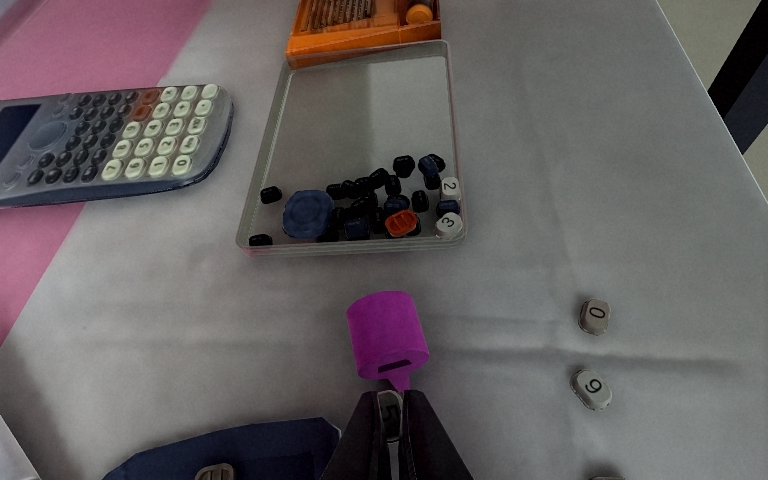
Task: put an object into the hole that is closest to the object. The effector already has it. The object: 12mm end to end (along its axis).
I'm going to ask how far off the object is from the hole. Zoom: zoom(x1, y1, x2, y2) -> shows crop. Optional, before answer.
zoom(300, 320, 440, 460)
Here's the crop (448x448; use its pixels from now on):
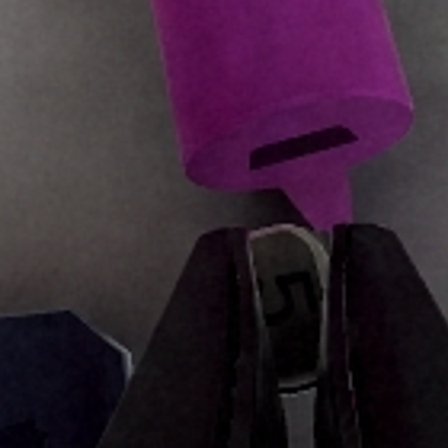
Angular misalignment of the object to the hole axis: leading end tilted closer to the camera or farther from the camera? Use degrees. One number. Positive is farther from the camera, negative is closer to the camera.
-2
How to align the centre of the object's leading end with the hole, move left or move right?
Right
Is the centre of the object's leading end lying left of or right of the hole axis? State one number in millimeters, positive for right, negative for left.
-3.9
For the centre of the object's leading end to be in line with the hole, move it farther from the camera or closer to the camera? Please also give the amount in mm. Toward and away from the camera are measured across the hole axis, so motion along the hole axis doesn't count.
3.5 mm farther
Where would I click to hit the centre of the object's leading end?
(266, 223)
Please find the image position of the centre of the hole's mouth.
(300, 146)
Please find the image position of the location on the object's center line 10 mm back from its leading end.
(298, 364)
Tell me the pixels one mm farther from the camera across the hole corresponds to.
4.0
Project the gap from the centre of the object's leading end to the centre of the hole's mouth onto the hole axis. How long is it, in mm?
6.2 mm
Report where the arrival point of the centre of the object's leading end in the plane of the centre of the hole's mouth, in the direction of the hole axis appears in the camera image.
(249, 144)
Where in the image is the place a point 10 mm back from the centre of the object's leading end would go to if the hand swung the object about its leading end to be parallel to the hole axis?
(297, 363)
